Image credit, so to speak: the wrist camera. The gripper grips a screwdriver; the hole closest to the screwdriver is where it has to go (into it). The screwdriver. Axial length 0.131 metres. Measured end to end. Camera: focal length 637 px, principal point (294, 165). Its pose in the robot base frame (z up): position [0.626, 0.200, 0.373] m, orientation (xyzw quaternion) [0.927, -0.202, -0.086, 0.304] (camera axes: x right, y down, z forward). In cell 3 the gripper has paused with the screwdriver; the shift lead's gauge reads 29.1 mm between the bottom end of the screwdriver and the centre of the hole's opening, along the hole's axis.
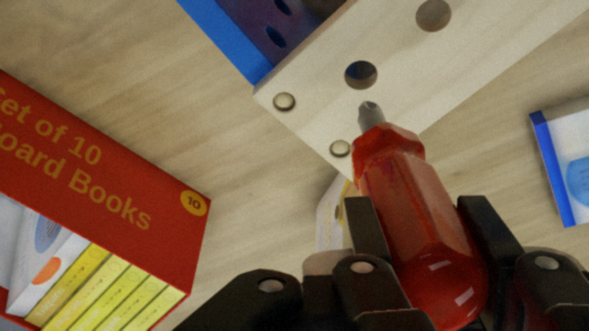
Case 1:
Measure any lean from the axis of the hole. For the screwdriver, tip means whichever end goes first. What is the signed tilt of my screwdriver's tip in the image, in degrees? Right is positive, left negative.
-5°
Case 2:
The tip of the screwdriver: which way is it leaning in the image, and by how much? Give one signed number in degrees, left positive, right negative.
5°
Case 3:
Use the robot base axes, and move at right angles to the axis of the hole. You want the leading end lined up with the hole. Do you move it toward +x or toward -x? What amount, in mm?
-x, 1 mm
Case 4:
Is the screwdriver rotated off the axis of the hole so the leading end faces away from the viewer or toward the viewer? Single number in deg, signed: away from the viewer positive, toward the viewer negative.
12
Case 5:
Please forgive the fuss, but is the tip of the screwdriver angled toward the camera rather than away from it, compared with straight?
No
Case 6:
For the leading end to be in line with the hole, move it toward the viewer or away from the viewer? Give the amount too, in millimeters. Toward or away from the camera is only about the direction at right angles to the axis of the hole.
Away, 2 mm
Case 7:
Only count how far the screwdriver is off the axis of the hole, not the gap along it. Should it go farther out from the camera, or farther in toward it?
Farther out from the camera, 2 mm.
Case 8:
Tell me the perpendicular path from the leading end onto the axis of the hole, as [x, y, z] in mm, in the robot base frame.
[-1.4, -2.0, 0.0]
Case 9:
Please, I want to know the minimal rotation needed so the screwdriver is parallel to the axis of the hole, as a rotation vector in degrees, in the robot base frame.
[10, -8, 0]
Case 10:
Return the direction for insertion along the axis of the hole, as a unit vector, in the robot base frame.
[0.00, 0.00, -1.00]
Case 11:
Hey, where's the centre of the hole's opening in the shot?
(361, 75)
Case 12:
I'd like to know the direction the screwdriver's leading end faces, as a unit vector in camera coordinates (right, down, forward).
[-0.02, -0.41, 0.91]
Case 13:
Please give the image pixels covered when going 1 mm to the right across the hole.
2.3
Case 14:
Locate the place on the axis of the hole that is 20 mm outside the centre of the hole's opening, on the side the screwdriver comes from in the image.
(363, 98)
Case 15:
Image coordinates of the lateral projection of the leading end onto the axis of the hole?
(364, 110)
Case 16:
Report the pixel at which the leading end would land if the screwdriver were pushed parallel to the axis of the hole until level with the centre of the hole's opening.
(362, 70)
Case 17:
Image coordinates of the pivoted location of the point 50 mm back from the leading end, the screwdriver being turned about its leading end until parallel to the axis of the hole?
(373, 180)
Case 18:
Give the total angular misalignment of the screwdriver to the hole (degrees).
13°
